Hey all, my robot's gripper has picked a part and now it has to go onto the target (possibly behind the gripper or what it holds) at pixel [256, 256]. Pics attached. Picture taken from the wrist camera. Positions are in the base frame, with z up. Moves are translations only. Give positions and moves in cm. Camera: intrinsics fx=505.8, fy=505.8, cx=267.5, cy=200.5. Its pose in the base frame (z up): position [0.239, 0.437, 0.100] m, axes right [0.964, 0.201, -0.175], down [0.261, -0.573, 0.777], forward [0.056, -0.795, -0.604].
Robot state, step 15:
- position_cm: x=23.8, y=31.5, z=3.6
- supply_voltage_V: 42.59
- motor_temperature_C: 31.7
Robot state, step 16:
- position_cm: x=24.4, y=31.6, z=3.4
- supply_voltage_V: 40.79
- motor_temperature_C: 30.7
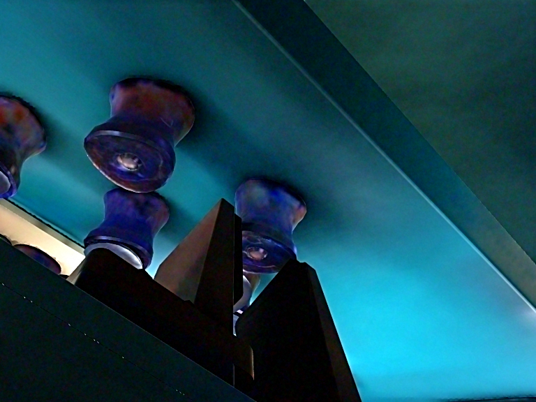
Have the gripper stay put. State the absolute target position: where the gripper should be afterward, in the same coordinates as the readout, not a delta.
x=24.4, y=31.6, z=3.4
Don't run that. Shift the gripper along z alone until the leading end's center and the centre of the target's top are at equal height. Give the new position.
x=24.4, y=31.6, z=2.0
